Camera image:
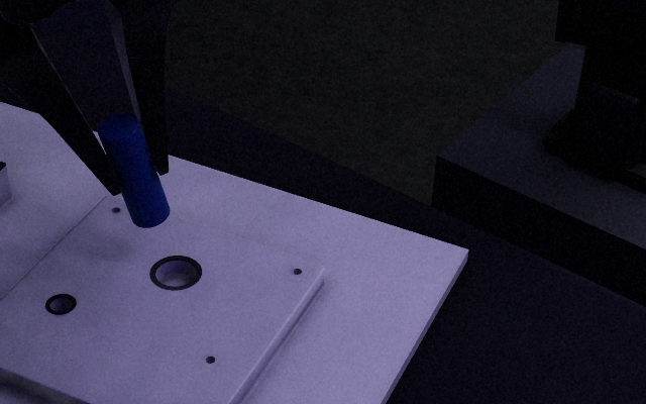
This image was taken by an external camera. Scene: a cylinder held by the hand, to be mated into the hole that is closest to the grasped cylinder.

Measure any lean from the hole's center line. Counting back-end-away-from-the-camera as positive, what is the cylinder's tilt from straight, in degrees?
-6 degrees
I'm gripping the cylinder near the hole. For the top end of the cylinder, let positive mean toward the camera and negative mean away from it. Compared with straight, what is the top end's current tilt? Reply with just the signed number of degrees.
6
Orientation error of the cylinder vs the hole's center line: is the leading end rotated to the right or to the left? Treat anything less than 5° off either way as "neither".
right
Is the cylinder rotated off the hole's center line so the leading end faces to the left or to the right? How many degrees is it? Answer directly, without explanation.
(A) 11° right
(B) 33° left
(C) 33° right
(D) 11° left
A
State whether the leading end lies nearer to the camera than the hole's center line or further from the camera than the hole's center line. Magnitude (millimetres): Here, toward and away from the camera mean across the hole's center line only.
further, 5 mm
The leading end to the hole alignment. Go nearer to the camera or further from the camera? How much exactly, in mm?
nearer, 5 mm
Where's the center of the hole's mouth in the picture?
(175, 272)
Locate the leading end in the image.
(151, 214)
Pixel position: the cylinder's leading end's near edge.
(152, 228)
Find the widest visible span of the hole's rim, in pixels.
41 px
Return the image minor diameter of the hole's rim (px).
27 px
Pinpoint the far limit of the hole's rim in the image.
(174, 259)
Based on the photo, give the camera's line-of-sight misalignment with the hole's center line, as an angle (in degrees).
48°
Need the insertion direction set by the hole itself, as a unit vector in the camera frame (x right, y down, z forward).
[-0.03, 0.78, 0.62]
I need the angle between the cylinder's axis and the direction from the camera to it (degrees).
47°
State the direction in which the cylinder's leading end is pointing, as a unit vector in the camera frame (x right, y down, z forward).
[0.15, 0.69, 0.71]
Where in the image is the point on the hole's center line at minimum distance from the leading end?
(172, 220)
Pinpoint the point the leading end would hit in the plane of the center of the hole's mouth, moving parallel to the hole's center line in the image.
(155, 266)
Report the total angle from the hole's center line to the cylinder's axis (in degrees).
13°
